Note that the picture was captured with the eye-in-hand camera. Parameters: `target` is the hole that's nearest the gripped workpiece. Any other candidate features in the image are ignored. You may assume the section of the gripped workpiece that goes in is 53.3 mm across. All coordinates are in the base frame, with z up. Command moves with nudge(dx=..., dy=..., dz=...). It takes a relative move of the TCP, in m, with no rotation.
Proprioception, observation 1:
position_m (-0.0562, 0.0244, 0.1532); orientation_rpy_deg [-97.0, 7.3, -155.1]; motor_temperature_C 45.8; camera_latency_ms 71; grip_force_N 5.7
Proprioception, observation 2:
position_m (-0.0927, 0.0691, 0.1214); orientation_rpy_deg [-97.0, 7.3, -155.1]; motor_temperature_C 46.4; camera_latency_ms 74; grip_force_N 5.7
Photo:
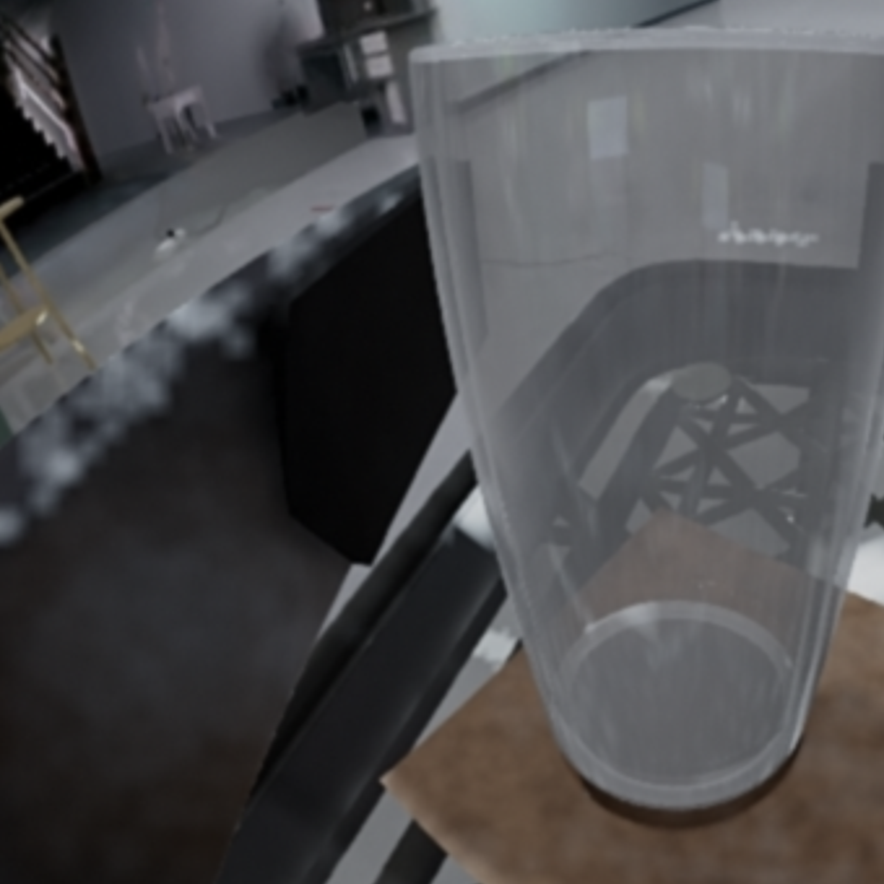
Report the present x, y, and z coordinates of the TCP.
(-0.0927, 0.0691, 0.1214)

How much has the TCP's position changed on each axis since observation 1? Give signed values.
(-0.0365, 0.0447, -0.0318)
